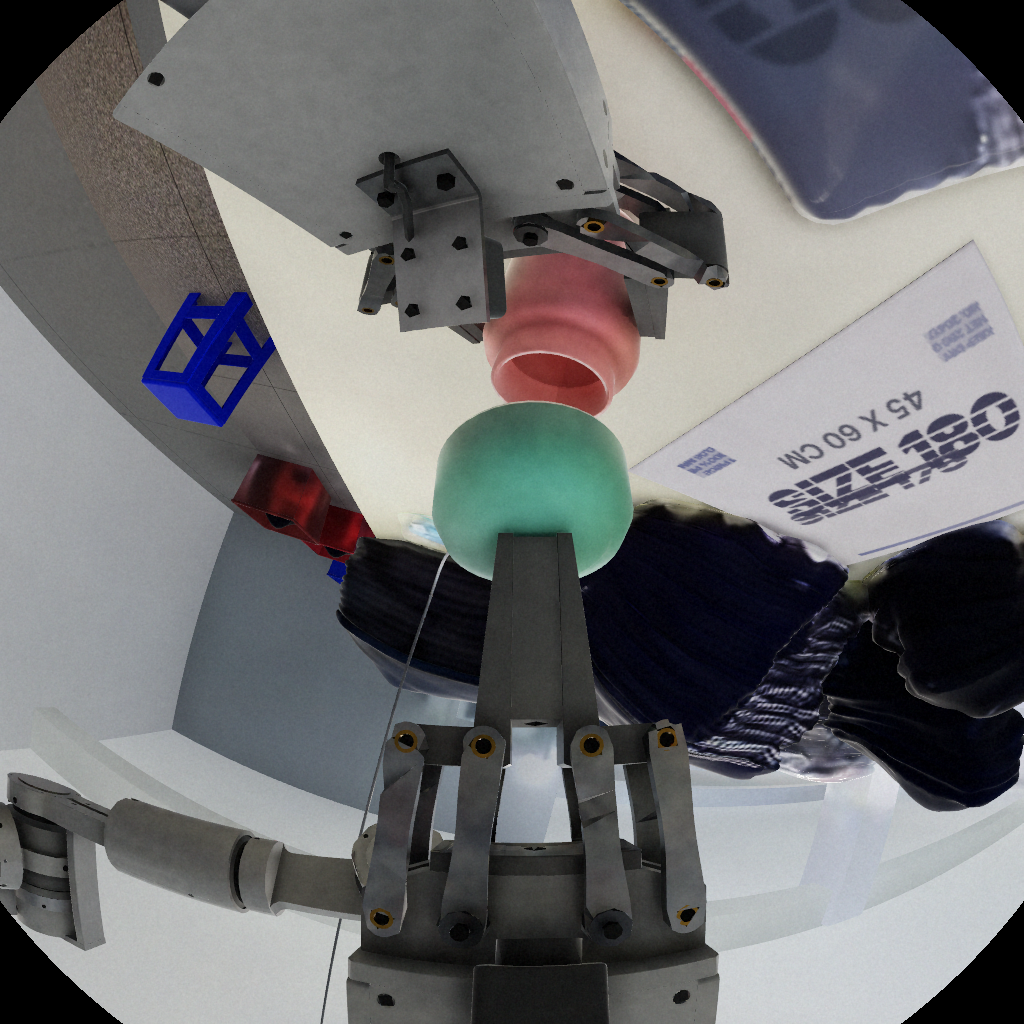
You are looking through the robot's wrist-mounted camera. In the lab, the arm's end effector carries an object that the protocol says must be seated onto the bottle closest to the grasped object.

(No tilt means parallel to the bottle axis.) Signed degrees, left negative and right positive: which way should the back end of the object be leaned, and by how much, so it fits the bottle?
-10°
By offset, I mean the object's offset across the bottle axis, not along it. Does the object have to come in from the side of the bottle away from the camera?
No
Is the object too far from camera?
No
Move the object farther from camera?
Yes
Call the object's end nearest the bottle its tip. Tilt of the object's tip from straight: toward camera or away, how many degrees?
Away, 19°
